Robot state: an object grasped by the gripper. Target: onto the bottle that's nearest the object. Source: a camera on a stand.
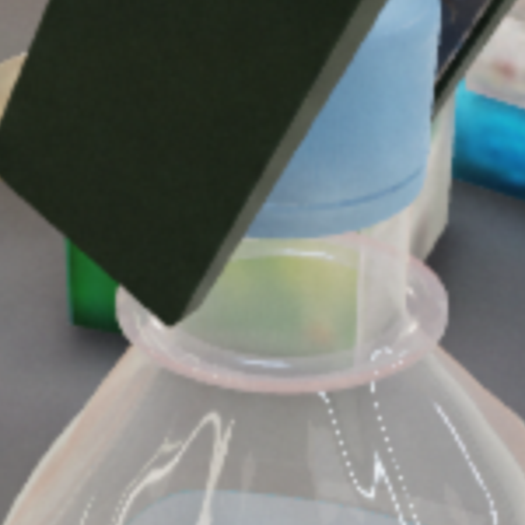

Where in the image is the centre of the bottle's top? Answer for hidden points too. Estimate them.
(283, 294)
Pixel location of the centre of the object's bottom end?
(265, 164)
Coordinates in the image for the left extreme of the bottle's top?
(115, 290)
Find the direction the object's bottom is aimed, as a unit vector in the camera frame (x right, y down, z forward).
[-0.09, 0.84, 0.54]
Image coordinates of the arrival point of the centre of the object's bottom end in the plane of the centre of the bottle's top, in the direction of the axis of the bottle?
(263, 288)
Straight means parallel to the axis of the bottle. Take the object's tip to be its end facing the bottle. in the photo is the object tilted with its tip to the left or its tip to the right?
left
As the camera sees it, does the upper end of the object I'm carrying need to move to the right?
No
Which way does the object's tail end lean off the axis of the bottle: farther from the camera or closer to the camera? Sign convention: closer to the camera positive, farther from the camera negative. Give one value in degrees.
1
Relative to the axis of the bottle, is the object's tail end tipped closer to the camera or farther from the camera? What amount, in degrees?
Closer, 1°
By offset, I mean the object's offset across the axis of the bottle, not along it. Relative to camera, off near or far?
Far
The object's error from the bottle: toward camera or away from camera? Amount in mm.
Away from camera, 1.2 mm.
